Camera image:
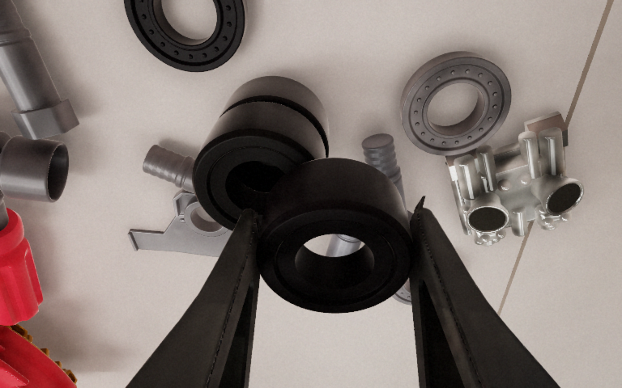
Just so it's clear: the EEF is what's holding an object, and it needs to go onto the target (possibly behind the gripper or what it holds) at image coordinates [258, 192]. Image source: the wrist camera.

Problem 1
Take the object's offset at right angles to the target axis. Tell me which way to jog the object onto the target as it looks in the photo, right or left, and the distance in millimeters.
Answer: Left, 25.6 millimeters
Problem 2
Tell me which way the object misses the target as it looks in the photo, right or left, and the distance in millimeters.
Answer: Right, 25.6 millimeters
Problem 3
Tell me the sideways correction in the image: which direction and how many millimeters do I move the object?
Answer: Left, 25.6 mm
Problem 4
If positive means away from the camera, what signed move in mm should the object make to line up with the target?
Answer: -2.5 mm
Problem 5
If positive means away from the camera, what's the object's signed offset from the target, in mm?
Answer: +2.5 mm
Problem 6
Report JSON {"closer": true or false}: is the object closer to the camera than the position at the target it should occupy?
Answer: {"closer": false}
